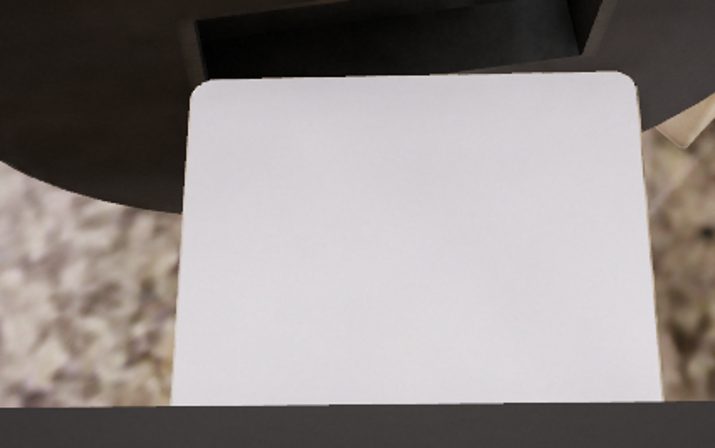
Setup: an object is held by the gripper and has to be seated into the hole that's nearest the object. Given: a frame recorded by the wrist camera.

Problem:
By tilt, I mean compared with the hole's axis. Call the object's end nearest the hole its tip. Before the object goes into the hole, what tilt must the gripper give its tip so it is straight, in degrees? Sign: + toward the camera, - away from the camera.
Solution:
+7°
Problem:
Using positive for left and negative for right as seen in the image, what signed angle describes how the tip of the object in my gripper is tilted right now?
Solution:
-9°
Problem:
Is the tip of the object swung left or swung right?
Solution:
It's swung right.
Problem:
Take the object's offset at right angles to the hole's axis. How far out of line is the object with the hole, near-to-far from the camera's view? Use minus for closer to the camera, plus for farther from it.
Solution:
-21.0 mm
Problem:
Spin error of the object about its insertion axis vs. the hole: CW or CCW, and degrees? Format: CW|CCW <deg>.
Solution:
CCW 4
